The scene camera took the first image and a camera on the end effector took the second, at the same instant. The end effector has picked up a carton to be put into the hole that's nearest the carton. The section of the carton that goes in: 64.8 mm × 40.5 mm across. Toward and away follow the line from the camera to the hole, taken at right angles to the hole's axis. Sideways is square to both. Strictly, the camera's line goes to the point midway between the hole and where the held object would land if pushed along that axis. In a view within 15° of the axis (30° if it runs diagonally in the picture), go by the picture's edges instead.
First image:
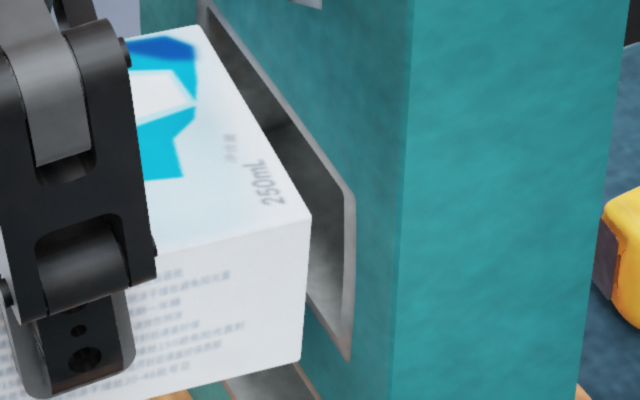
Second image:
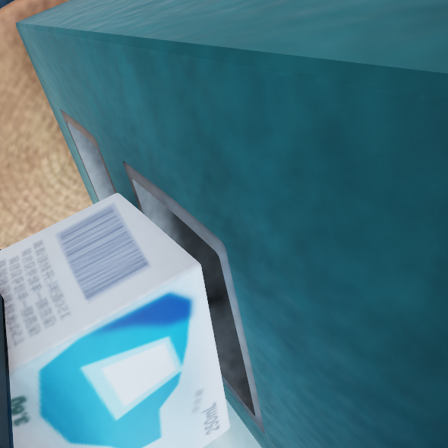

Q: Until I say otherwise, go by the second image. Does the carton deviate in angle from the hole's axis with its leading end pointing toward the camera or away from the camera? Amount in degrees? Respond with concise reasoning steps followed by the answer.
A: If it were straight, the carton would be seen about 80° from end-on
It's seen about 75° from end-on
Its tail end leans 80 - 75 = 5° toward the camera, so its leading end points away from the camera
Answer: away, 5 deg
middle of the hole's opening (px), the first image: [272, 169]
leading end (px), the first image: [250, 187]
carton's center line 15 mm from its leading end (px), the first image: [181, 203]
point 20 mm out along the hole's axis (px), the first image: [182, 197]
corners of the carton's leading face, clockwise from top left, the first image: [199, 18], [314, 214], [302, 362], [194, 164]
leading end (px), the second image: [175, 309]
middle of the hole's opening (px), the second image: [194, 298]
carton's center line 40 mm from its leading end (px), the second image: [45, 385]
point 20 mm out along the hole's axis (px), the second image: [132, 335]
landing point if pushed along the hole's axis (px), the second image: [192, 299]
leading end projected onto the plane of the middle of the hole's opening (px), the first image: [275, 179]
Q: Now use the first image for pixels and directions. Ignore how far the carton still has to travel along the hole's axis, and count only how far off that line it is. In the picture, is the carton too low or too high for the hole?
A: It's too low in the picture.
